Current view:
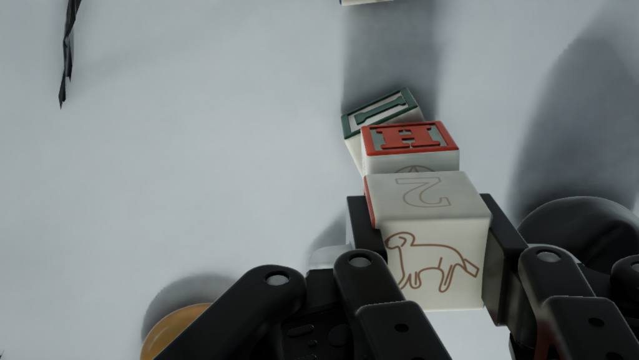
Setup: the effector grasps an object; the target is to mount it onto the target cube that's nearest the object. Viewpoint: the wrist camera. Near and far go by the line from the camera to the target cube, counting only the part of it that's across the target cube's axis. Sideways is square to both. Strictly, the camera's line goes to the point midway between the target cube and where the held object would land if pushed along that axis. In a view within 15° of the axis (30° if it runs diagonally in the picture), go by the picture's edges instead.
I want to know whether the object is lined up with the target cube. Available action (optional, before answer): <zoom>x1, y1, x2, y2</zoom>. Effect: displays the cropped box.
<zoom>260, 40, 480, 260</zoom>
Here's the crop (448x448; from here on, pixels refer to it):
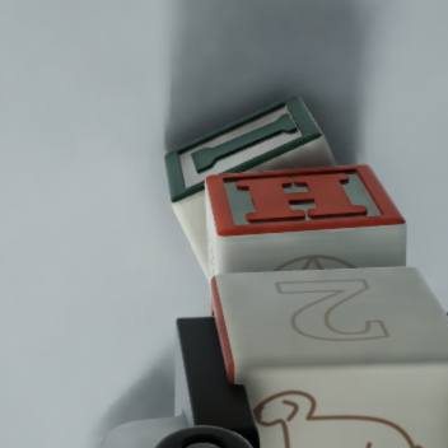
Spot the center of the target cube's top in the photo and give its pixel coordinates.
x=313, y=317
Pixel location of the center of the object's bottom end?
x=311, y=357
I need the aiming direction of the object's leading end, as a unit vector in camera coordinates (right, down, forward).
[-0.02, -0.38, 0.92]
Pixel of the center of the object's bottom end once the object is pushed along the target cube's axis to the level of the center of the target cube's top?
x=302, y=331
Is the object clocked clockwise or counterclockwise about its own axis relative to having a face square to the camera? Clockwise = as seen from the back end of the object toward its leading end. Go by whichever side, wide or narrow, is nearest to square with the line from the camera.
Clockwise
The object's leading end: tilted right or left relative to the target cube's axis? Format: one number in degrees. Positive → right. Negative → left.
-1
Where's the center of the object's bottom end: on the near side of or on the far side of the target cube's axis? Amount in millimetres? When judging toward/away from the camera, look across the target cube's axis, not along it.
1.7 mm to the far side
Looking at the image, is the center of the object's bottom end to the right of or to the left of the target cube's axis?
Left
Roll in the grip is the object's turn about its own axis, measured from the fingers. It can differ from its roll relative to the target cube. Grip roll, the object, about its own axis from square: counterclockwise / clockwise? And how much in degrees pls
1 degree counterclockwise
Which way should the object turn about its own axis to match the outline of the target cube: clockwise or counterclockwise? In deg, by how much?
2 degrees counterclockwise
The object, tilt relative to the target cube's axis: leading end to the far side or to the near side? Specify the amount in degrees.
0 degrees
